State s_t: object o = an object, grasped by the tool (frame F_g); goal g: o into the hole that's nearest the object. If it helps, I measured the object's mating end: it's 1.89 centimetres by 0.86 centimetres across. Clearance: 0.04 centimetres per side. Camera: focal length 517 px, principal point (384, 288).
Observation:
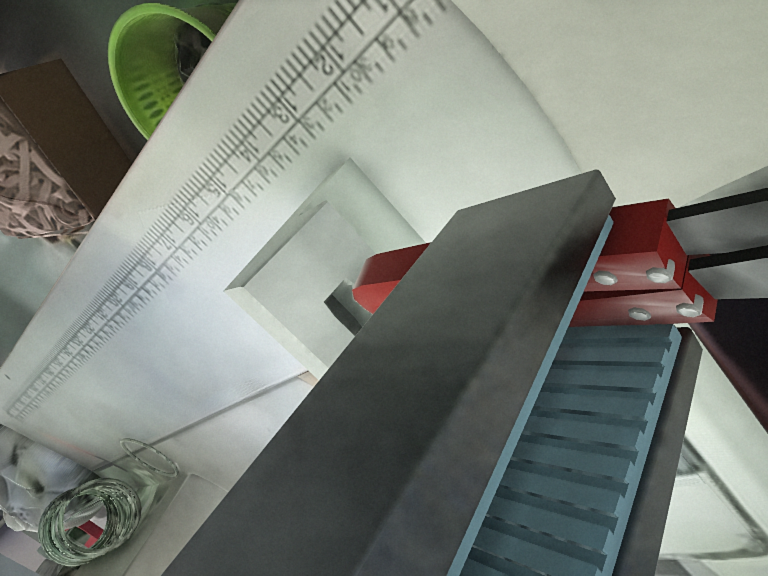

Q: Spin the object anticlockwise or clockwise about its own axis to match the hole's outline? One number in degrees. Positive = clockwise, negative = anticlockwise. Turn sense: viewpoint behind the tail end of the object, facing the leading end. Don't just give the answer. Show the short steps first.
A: Across its leading end, its midline runs from (367, 311) to (380, 281)
Matched to the hole, that would run from (364, 309) to (383, 283)
So it's rolled about 14° anticlockwise
Answer: 14

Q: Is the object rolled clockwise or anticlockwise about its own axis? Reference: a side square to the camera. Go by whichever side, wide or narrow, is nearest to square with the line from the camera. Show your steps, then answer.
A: Across its leading end, its midline runs from (367, 311) to (380, 281)
Square to the camera, that would run from (376, 313) to (372, 278)
So it's rolled about 36° clockwise
Answer: Clockwise

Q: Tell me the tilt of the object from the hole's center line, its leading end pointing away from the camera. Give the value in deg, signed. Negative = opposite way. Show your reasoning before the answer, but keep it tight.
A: If it were straight, the object would be seen about 25° from end-on
It's seen about 36° from end-on
Its tail end leans 36 - 25 = 11° further from the camera, so its leading end points nearer to the camera
Answer: -11

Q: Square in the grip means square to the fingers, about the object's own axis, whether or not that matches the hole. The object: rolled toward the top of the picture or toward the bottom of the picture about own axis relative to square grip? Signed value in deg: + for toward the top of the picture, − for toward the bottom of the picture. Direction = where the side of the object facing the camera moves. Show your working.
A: Across its leading end, its midline runs from (367, 311) to (380, 281)
Square in the fingers, that would run from (364, 309) to (383, 283)
So it's rolled about 12° toward the bottom of the picture
Answer: -12

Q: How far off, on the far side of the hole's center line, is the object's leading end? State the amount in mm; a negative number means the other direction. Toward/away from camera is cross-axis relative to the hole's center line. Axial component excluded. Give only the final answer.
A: -1.9

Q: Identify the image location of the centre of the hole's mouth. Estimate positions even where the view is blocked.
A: (362, 317)

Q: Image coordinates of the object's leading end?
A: (374, 296)

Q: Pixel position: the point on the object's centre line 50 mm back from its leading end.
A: (570, 275)

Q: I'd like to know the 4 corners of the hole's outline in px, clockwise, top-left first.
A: (347, 275), (399, 329), (376, 357), (322, 303)

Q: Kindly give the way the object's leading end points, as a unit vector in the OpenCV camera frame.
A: [-0.60, 0.07, 0.80]

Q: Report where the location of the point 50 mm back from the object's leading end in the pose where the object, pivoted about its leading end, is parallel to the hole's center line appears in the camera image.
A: (524, 285)

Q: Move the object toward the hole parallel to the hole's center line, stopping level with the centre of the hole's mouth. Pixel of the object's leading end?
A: (354, 297)
